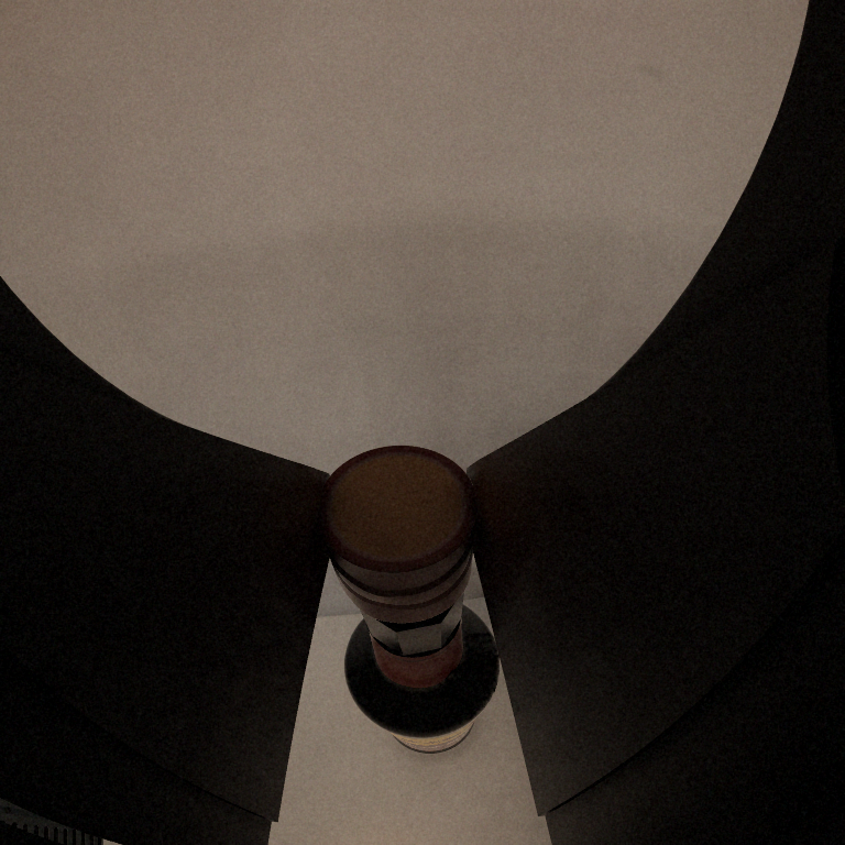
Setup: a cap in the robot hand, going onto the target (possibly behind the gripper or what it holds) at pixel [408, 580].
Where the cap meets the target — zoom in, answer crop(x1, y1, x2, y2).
crop(290, 450, 490, 650)
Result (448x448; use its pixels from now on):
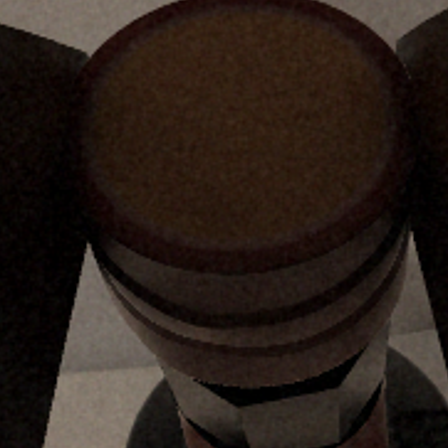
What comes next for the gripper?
Swing the cap's back end 3° toward the camera, pivoting on its lower end. Shift the cap 2.6 mm toward the camera. Then slide it straight on.
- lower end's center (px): (256, 256)
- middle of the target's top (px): (264, 292)
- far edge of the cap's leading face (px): (238, 140)
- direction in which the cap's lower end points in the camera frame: [0.04, 0.76, 0.65]
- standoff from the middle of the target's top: 3.7 mm
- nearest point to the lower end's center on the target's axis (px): (262, 277)
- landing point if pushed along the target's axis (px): (258, 272)
